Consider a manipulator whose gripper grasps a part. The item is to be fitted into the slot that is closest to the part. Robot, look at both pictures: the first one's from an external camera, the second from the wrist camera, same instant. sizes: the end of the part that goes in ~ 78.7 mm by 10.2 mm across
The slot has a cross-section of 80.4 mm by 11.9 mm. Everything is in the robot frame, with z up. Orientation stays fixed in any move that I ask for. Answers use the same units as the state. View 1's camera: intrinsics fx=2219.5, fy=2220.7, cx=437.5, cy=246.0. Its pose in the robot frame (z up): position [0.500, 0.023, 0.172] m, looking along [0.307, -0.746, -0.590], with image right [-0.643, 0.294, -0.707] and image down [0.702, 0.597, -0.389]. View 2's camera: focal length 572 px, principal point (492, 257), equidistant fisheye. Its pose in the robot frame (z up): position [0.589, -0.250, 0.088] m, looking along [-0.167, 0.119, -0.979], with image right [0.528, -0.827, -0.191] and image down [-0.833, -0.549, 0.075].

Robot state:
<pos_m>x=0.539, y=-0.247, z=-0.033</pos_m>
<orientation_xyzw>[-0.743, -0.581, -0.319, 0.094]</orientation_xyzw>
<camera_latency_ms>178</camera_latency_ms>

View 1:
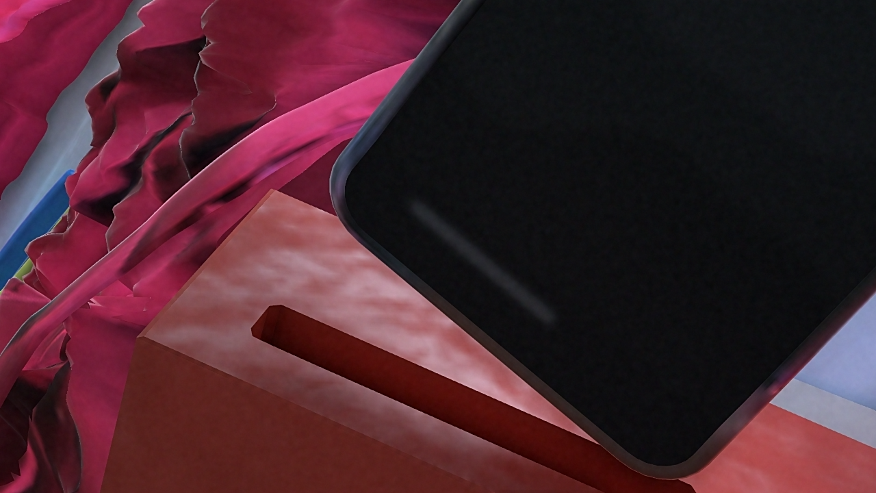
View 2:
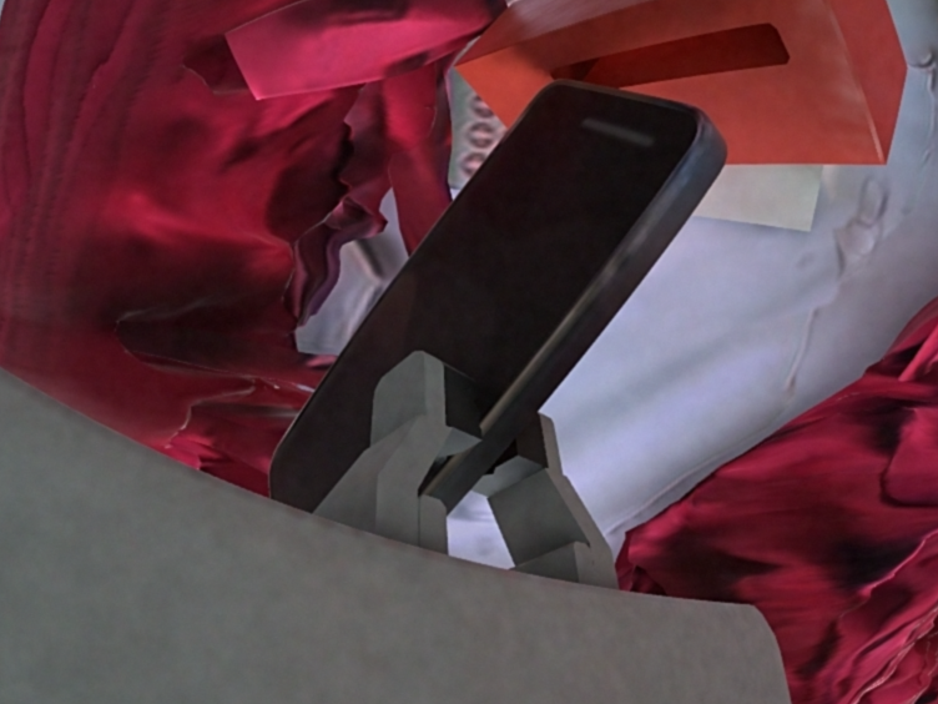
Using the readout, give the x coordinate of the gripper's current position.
0.539
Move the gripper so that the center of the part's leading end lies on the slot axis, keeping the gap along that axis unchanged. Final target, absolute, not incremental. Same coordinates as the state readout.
x=0.539, y=-0.247, z=-0.033
